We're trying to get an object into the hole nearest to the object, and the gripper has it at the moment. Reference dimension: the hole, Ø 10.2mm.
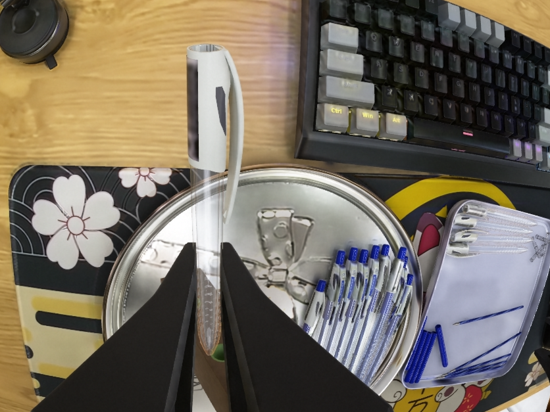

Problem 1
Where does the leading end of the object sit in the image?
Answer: [209, 352]
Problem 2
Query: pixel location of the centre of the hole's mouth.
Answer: [222, 352]
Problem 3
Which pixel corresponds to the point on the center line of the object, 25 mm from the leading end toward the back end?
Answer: [209, 324]
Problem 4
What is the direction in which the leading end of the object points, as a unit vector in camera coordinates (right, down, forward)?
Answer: [-0.01, 0.83, 0.56]
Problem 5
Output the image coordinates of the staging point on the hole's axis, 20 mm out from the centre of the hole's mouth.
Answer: [222, 325]
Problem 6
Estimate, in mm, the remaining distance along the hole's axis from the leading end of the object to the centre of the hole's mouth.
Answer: 12.5 mm
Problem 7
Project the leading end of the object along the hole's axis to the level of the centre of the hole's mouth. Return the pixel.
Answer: [210, 368]
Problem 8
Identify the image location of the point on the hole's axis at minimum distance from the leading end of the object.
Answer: [222, 336]
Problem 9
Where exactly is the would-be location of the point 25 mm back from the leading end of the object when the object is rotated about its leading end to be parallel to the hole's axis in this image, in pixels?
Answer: [208, 313]
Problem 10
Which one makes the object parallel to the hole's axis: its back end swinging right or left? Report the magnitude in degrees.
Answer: 1 degree left
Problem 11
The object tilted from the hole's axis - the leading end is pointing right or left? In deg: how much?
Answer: 1 degree left
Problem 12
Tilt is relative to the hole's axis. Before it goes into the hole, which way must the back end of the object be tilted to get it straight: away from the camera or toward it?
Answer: The back end must be tilted 13° away from the camera.
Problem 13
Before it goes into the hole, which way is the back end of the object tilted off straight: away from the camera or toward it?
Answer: The back end is tilted 13° toward the camera.
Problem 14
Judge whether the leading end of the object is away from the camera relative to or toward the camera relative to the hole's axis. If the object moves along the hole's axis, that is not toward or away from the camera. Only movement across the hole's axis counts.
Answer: toward
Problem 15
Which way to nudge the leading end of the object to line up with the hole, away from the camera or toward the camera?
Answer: away
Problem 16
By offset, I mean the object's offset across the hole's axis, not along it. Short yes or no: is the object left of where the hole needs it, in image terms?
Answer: Yes
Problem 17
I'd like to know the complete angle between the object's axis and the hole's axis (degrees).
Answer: 13
